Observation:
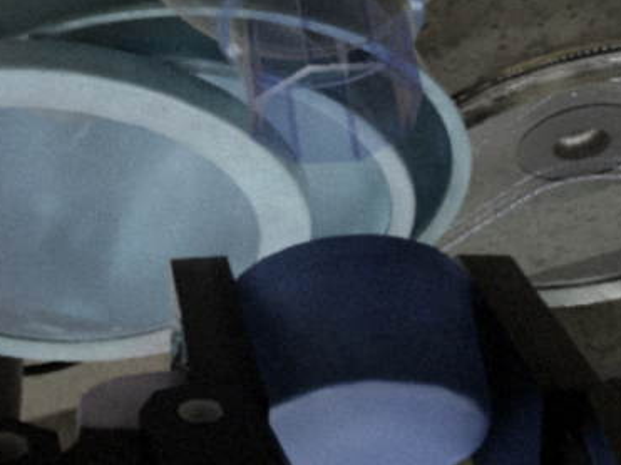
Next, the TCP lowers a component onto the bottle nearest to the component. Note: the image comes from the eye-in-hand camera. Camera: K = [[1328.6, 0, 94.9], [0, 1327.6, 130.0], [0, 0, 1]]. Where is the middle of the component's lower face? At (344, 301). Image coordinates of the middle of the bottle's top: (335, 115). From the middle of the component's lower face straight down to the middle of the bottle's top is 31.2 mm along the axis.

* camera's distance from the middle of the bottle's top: 18.9 cm
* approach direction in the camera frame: [-0.02, -0.80, 0.60]
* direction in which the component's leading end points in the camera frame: [0.00, -0.78, 0.63]
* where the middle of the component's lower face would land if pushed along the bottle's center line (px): (314, 103)

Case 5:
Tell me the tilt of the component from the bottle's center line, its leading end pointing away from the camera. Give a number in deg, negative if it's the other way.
3

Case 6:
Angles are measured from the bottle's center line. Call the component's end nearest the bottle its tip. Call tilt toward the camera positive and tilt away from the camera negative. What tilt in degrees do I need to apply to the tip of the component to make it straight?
+3°

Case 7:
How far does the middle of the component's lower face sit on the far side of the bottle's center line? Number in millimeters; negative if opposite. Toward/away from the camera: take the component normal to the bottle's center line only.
-3.7

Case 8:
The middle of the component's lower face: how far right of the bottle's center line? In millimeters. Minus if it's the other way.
-2.6

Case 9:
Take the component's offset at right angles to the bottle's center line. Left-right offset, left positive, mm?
2.6 mm
